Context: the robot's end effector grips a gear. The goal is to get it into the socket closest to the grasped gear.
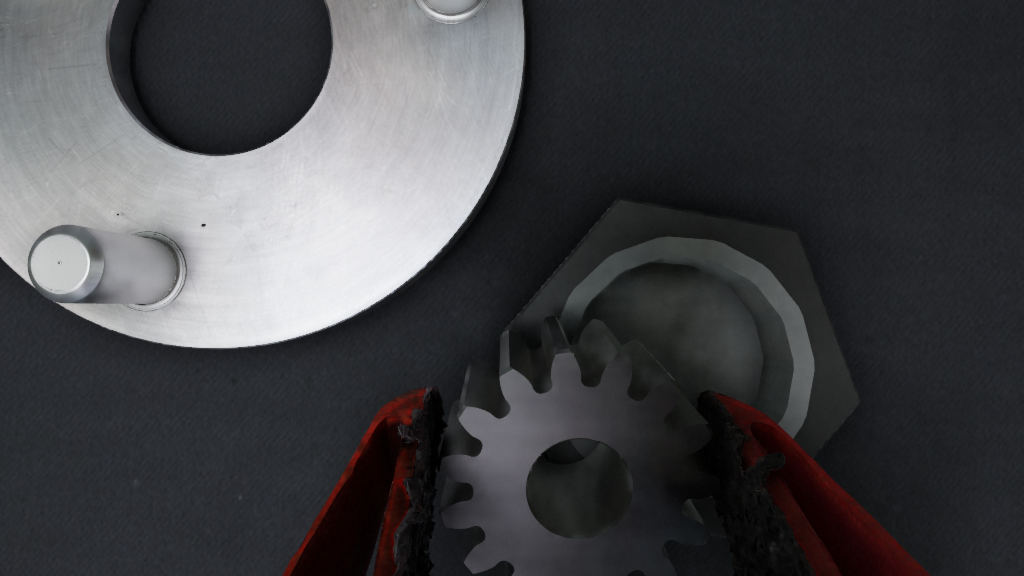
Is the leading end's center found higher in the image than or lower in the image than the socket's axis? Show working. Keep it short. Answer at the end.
Leading end at (563, 425), socket at (680, 367)
Gap along the axis ≈ 4.1 mm
Pushed straight in, it lands at (561, 421)
Its miss has a component of 53.9 px toward the bottom of the picture
Scale that way ≈ 5.15 px/mm
Offset = 53.9 / 5.15 = 10.5 mm
Answer: lower
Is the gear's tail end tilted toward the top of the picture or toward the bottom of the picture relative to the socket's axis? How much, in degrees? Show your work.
Leading end at (563, 425)
20 mm back along its center line: (575, 473)
If it were straight, that would be at (571, 450)
The difference has a component of 22.9 px toward the bottom of the picture
At about 6.46 px/mm, that's 22.9 / 6.46 = 3.5 mm
Its tail end leans asin(3.5 / 20) = 10° that way, so its leading end points toward the top of the picture
Answer: down, 10°
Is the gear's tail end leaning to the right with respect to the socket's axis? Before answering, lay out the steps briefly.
Leading end at (563, 425)
20 mm back along its center line: (575, 473)
If it were straight, that would be at (571, 450)
The difference has a component of 3.8 px to the right
At about 6.42 px/mm, that's 3.8 / 6.42 = 0.6 mm
Its tail end leans asin(0.6 / 20) = 2° that way, so its leading end points to the left
Answer: yes
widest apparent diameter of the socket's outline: 224 px
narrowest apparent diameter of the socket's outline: 221 px
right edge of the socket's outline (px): (793, 368)
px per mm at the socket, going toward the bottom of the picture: 5.1
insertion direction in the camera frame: [0.02, 0.03, 1.00]
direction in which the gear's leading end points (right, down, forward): [-0.01, -0.15, 0.99]
